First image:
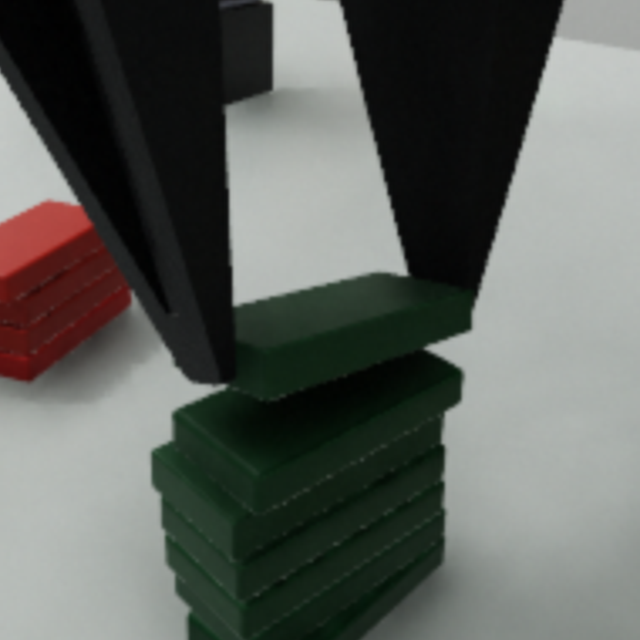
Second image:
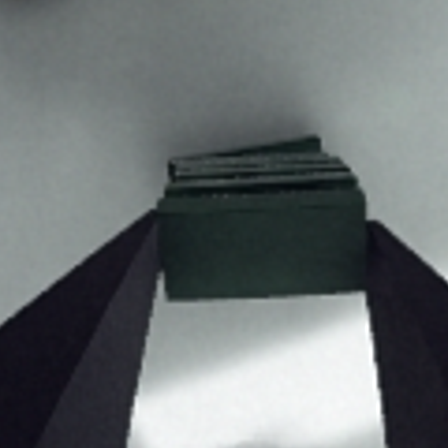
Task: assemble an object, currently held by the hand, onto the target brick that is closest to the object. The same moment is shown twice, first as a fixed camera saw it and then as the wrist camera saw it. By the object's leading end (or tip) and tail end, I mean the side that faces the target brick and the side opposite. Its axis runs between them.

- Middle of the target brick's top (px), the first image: (327, 387)
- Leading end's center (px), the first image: (333, 348)
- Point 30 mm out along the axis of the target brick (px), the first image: (334, 208)
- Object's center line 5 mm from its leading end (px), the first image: (332, 316)
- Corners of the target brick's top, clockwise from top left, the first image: (166, 408), (378, 319), (469, 368), (258, 480)
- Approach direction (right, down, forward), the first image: [-0.08, 0.92, 0.37]
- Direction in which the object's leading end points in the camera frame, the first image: [0.00, 0.99, 0.16]
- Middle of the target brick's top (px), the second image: (262, 230)
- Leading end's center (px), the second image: (263, 238)
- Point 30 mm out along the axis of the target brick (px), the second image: (276, 280)
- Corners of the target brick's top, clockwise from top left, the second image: (161, 188), (356, 176), (358, 268), (170, 283)
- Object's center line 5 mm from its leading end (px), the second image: (263, 250)
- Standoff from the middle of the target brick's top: 7 mm
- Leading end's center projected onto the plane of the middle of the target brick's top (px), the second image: (260, 228)
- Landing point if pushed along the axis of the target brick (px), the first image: (331, 387)
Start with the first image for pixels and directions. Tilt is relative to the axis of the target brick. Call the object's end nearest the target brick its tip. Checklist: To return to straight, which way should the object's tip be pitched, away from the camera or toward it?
The tip should be pitched 13° away from the camera.
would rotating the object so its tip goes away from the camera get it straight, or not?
yes
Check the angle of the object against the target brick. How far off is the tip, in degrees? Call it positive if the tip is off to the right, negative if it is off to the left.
+3°
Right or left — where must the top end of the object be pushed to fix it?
It must be pushed to the right.
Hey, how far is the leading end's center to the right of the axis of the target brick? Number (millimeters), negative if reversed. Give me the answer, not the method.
1
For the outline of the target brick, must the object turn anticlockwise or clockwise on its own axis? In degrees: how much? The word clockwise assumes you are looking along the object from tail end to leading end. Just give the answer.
1° clockwise
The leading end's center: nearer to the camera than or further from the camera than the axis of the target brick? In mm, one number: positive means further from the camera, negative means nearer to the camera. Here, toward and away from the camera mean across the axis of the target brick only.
0
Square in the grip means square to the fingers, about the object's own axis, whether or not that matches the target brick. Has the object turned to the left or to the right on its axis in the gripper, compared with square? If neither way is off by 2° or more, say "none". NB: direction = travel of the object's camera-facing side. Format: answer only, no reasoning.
Right
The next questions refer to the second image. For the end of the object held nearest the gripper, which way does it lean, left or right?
left
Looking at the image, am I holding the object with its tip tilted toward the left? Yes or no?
No
